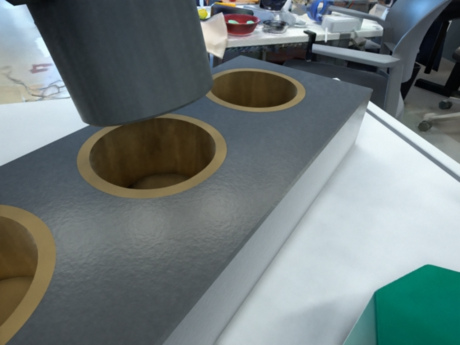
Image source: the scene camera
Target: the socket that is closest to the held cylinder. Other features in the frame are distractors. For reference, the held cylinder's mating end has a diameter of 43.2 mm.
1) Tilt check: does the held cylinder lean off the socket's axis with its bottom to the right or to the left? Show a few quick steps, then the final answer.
Bottom at (150, 100)
20 mm back along its center line: (127, 34)
If it were straight, that would be at (141, 35)
The difference has a component of 13.5 px to the left
At about 3.6 px/mm, that's 13.5 / 3.6 = 3.8 mm
Its top leans asin(3.8 / 20) = 11° that way, so its bottom points to the right
=> right
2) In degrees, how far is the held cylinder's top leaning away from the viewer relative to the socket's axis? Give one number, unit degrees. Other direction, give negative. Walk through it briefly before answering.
If it were straight, the held cylinder would be seen about 65° from end-on
It's seen about 77° from end-on
Its top leans 77 - 65 = 12° away from the viewer, so its bottom points toward the viewer
=> 12
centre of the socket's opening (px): (154, 148)
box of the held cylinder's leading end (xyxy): [83, 79, 214, 128]
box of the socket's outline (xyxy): [89, 117, 216, 189]
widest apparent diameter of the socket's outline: 127 px
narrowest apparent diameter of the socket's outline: 70 px
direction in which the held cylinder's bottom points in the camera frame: [0.21, 0.85, 0.49]
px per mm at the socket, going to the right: 2.9
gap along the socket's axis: 18.3 mm
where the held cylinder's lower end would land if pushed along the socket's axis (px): (156, 147)
